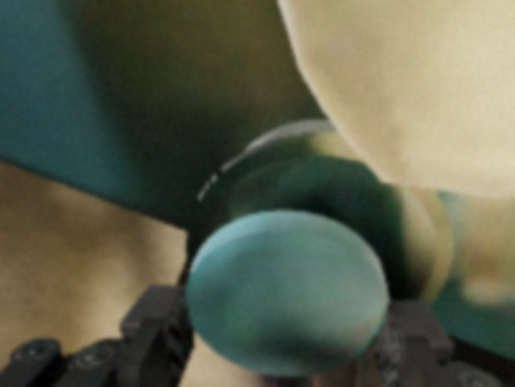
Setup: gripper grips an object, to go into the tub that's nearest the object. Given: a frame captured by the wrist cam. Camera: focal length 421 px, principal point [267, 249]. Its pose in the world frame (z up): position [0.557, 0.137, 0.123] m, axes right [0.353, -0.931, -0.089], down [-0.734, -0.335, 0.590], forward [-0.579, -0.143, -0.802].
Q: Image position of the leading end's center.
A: [286, 285]
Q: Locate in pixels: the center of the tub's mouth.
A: [314, 264]
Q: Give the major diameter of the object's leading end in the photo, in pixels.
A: 185
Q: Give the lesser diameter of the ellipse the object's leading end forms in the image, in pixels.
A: 137
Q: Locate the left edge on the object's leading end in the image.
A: [195, 281]
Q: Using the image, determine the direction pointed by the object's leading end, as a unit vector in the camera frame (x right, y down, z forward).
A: [0.07, -0.62, 0.78]
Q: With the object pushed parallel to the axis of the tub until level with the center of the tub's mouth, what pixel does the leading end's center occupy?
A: [290, 242]
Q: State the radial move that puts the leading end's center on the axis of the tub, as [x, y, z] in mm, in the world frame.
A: [-4.1, -9.0, 0.0]
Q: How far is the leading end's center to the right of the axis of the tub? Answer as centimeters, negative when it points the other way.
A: -0.69
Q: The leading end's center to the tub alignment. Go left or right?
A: Right
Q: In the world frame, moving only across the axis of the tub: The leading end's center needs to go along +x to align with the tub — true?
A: No
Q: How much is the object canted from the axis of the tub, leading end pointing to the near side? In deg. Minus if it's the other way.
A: 2
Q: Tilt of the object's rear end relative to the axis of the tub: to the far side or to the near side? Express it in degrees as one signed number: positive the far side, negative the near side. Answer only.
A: 2
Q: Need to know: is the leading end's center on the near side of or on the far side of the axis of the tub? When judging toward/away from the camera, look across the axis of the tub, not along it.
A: Near side
